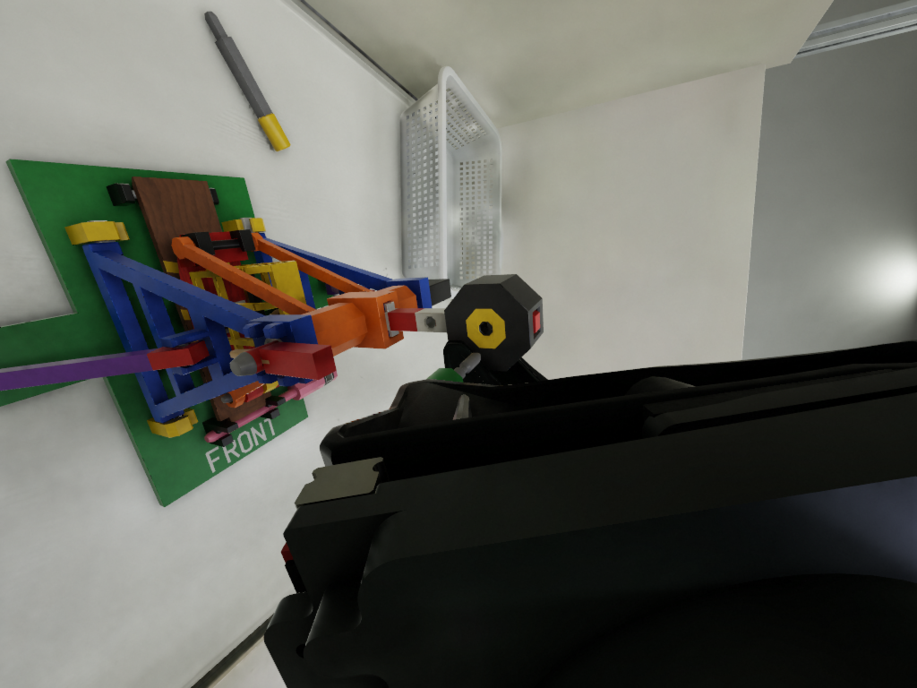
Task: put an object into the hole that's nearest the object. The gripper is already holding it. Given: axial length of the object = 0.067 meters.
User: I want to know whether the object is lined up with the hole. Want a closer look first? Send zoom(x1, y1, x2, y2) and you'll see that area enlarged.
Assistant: zoom(420, 290, 520, 390)
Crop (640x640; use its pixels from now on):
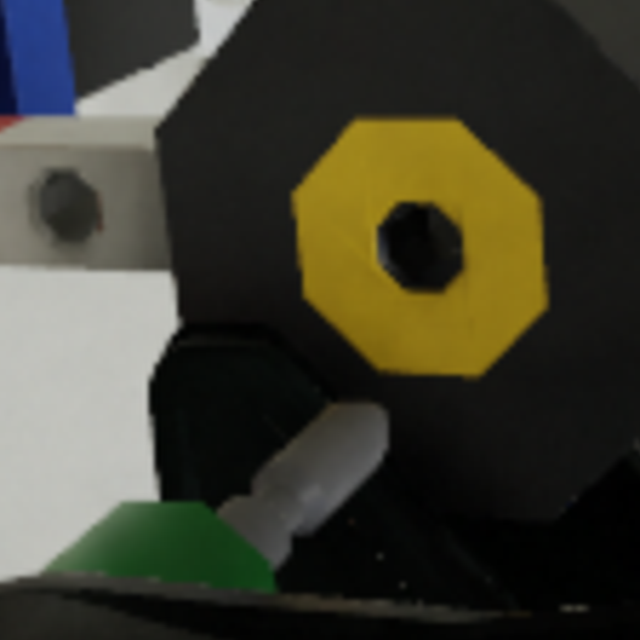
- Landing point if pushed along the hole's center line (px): (421,371)
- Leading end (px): (371,418)
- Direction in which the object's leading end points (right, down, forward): [0.43, -0.35, 0.83]
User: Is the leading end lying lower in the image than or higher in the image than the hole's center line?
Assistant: Lower
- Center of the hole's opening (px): (418,248)
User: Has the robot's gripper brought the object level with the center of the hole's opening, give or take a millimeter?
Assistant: No
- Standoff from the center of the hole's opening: 10.7 mm
